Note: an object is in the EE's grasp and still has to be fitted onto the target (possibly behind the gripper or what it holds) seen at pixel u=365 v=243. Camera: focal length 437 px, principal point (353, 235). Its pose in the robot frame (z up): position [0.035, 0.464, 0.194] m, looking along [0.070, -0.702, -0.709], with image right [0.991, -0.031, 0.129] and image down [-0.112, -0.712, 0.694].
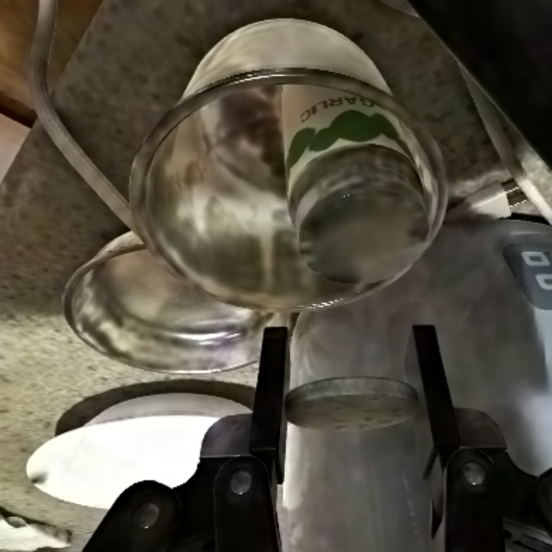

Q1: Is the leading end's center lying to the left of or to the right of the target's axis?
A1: Left
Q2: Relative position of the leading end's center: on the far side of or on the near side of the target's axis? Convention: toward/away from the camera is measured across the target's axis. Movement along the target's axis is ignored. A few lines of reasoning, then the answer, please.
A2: Leading end at (350, 397), target at (365, 243)
Gap along the axis ≈ 34.5 mm
Pushed straight on, it lands at (338, 302)
Its miss has a component of 53.6 px to the far side
Scale that way ≈ 1.98 px/mm
Offset = 53.6 / 1.98 = 27.1 mm
Final answer: Far side
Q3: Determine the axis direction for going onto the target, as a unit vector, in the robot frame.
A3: [0.00, 0.00, -1.00]
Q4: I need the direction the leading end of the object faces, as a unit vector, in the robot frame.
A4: [0.08, 0.16, -0.98]
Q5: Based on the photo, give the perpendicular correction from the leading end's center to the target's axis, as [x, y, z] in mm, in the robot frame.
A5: [9.7, 27.8, 0.0]
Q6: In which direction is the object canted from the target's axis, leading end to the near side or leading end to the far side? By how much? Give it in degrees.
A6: 9° to the near side
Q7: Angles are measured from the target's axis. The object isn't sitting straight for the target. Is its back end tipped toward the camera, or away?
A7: Away
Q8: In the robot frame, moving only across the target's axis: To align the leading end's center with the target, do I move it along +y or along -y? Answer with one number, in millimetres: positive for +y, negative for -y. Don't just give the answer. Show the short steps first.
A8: Move right ≈ 11.6 mm, along [1.00, 0.07, 0.00]
Move to the far side ≈ -27.0 mm, along [0.07, -1.00, 0.00]
y: 11.6 × 0.07 + -27.0 × -1.0 = 27.8 mm
Final answer: 27.8
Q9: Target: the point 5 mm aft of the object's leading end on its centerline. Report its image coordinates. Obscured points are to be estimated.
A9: (351, 415)
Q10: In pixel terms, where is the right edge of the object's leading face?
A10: (417, 392)
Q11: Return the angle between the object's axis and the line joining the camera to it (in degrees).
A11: 74
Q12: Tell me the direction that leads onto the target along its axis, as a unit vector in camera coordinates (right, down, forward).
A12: [-0.13, -0.69, 0.71]
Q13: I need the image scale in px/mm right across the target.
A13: 3.3
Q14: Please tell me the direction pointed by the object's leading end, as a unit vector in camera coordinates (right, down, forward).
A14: [-0.05, -0.80, 0.59]
